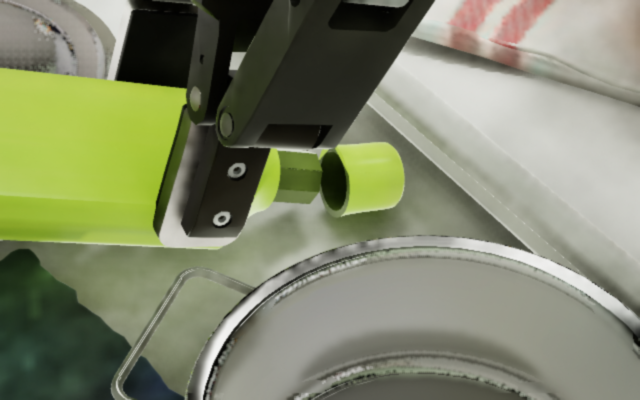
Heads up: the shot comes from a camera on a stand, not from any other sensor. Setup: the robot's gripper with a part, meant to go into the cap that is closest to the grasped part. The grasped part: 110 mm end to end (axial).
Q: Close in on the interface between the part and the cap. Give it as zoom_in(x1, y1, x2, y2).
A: zoom_in(220, 100, 360, 240)
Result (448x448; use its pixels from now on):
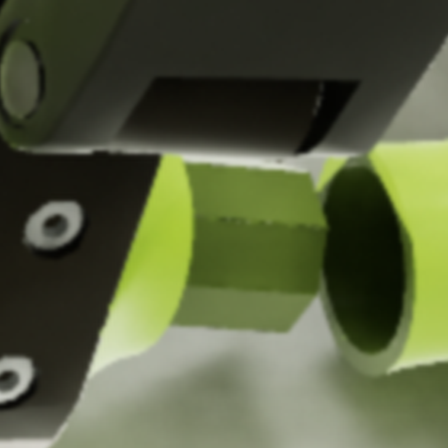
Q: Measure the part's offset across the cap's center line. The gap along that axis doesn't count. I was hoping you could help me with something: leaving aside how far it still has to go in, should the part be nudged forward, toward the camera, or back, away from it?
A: forward
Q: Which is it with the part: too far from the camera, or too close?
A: Too far from the camera, 6.3 mm.
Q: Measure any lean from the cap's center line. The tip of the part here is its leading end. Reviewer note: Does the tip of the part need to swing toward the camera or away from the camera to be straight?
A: The tip needs to swing 7° toward the camera.
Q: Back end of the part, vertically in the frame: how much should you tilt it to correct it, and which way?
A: 9°, down
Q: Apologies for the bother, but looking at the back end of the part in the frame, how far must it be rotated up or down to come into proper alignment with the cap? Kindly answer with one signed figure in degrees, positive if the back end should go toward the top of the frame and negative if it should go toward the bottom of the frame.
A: -9°
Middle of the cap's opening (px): (362, 258)
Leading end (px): (282, 247)
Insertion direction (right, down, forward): [0.90, -0.10, 0.42]
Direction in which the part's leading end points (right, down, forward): [0.86, 0.06, 0.51]
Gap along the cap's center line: 4.3 mm
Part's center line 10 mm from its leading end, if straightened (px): (173, 259)
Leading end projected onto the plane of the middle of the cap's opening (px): (328, 242)
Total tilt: 11°
